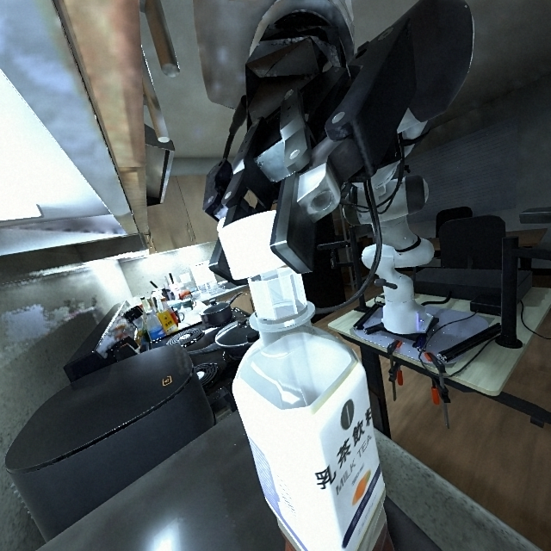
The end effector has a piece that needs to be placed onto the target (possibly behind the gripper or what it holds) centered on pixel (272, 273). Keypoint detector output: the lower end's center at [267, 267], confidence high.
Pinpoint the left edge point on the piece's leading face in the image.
[234, 278]

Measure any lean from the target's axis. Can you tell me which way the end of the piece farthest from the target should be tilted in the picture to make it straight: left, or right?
Right

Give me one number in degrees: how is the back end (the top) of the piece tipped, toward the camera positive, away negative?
-3°

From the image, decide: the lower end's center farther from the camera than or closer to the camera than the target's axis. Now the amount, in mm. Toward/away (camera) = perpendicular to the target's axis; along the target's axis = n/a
Hard to tell from this view: somewhere between 7.0 mm closer and 4.0 mm farther. A closer look or another angle would help.

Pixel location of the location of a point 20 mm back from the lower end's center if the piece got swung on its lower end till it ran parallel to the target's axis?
[256, 223]

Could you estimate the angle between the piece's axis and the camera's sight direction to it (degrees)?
84°

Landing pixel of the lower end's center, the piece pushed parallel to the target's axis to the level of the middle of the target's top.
[269, 276]

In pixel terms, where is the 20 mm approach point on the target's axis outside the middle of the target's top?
[262, 232]

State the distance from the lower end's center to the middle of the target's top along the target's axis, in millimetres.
4.2 mm

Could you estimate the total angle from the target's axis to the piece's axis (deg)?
6°

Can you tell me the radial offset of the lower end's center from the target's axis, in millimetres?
4.7 mm
